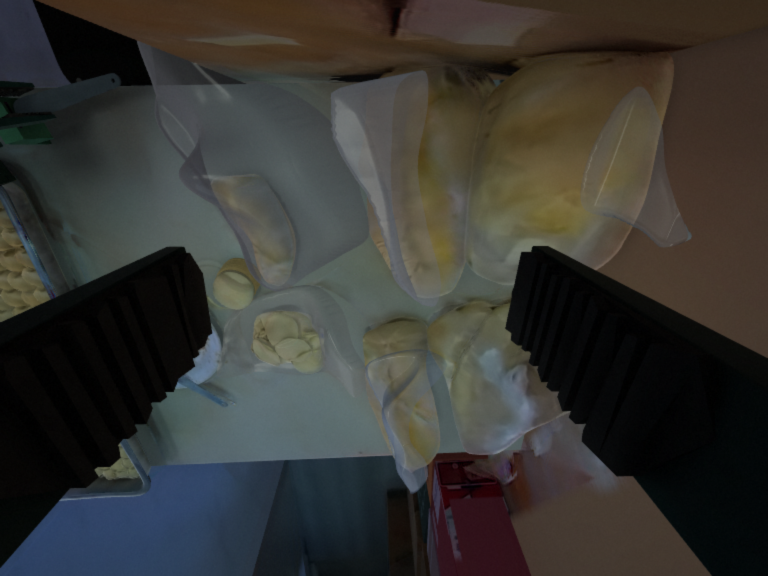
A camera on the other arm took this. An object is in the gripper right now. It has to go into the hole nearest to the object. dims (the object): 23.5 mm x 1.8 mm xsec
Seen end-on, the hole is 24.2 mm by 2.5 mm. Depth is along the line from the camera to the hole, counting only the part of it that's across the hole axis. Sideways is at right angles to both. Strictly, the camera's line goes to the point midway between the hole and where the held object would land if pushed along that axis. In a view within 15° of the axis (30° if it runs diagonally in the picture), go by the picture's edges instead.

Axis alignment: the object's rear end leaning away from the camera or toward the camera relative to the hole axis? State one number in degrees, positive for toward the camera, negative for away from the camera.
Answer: -1
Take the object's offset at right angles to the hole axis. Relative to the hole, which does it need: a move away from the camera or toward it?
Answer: toward
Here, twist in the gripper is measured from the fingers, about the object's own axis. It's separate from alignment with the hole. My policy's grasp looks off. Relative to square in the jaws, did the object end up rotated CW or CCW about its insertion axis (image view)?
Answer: CW
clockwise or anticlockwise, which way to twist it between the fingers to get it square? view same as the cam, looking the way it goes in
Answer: anticlockwise
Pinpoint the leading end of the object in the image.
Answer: x=16, y=112
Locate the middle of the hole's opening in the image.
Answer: x=13, y=115
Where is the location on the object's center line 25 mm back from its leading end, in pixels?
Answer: x=30, y=107
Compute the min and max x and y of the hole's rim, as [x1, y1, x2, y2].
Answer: [5, 104, 21, 125]
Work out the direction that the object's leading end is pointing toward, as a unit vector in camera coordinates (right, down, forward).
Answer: [-0.97, 0.10, 0.22]
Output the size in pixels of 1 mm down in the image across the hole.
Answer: 1.2
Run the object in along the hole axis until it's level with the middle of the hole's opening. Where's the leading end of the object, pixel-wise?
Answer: x=16, y=112
